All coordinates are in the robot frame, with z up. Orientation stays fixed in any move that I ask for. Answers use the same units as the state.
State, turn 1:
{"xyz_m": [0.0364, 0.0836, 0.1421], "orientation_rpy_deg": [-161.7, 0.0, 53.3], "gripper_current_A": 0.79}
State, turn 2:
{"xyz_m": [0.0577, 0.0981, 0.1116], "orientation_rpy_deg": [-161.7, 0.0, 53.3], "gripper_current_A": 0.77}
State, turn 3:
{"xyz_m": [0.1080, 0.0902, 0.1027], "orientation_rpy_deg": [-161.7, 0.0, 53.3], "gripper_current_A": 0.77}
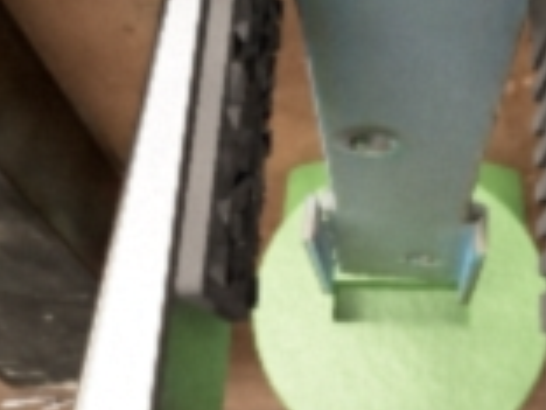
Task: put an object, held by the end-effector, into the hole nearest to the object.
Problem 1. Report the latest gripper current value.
0.77 A
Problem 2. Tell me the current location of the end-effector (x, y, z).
[0.1080, 0.0902, 0.1027]
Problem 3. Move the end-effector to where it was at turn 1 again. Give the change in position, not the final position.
[-0.0716, -0.0066, 0.0394]
